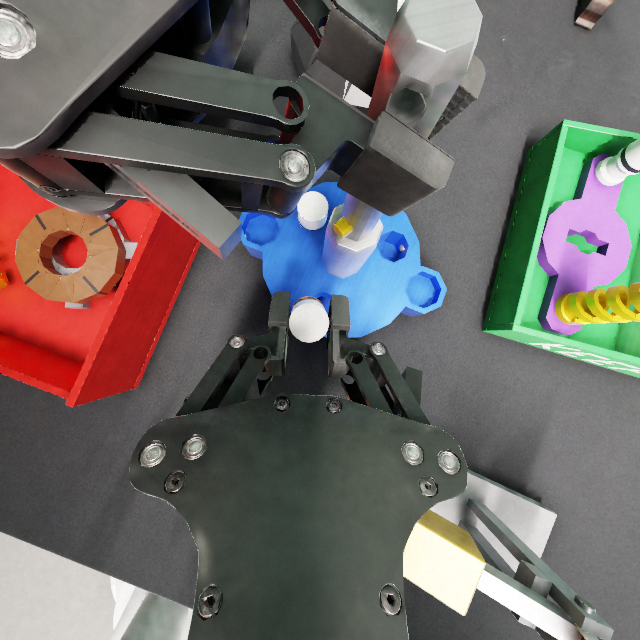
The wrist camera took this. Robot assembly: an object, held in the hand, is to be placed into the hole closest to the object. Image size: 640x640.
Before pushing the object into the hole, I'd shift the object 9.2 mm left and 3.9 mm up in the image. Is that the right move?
Not yet. That move goes the wrong way. Tilt the object's back end 14 deg up in the image, pivoting on its leading end. Move the object 9.2 mm right and 3.9 mm up in the image. Then guide it straight in.
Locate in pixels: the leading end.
(308, 312)
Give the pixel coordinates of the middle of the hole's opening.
(323, 307)
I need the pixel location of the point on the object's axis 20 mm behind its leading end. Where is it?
(308, 318)
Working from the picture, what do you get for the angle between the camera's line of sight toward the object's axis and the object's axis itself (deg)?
9
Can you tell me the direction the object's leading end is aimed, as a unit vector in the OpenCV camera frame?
[-0.06, -0.18, 0.98]
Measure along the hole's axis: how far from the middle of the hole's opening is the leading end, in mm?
Unclear when looking along the axis: roughly 1 to 18 mm. A look from the side would settle it.
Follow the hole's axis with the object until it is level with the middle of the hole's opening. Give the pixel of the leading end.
(308, 314)
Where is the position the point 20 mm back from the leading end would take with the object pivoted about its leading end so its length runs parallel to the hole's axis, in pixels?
(307, 308)
